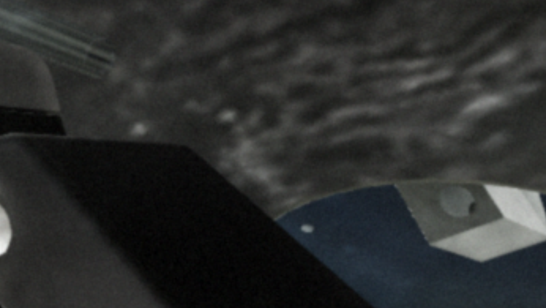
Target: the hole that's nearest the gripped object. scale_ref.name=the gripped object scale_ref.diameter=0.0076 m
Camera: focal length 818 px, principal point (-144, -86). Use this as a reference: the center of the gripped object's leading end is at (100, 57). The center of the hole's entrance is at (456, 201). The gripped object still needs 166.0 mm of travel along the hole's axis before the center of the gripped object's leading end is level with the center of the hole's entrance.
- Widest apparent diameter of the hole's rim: 36 px
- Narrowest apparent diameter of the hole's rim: 30 px
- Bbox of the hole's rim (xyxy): [439, 186, 474, 217]
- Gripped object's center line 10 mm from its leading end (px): (59, 40)
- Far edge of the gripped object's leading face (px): (85, 51)
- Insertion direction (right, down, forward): [0.77, 0.34, 0.54]
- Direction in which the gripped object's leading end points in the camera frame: [0.82, 0.35, 0.44]
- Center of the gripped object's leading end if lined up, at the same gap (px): (102, 53)
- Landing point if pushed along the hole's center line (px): (455, 203)

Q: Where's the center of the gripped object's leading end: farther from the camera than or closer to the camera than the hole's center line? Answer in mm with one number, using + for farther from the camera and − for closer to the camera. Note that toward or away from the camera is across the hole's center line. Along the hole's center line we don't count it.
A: +0.2

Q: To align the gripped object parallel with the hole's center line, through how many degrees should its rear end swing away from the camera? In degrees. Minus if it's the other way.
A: -7

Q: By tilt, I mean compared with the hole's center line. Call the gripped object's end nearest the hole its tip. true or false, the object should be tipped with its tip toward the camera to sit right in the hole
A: false
